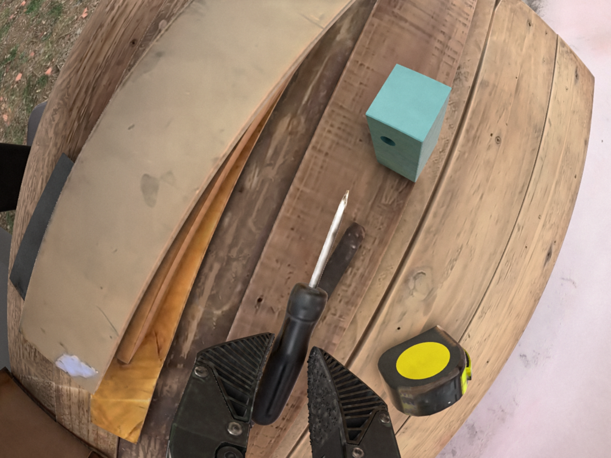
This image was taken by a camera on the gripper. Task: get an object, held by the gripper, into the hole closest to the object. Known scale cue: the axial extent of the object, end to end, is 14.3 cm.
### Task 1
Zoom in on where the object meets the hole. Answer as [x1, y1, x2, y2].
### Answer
[250, 110, 420, 280]
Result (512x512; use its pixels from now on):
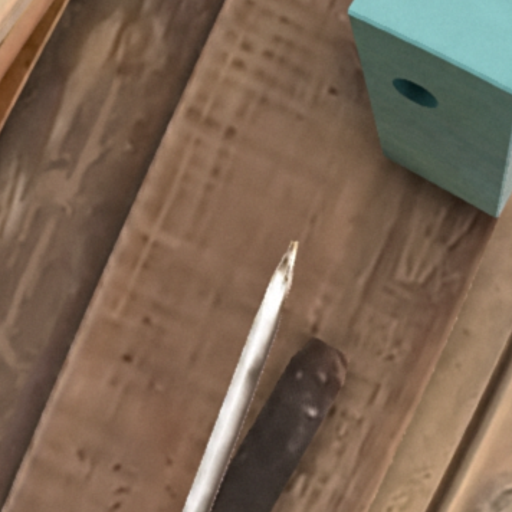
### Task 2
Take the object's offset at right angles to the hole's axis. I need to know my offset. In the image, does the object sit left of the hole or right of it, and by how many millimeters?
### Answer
Left of it, 5 mm
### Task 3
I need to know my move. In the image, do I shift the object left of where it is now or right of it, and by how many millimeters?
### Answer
Right of it, 5 mm
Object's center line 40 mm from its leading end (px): (212, 465)
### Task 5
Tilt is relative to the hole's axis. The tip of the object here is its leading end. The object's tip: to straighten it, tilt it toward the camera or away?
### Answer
Toward, by 3°.
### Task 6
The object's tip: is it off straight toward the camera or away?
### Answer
Away, by 3°.
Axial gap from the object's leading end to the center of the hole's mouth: 34 mm
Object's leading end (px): (295, 241)
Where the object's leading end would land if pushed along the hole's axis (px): (394, 76)
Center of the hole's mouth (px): (415, 93)
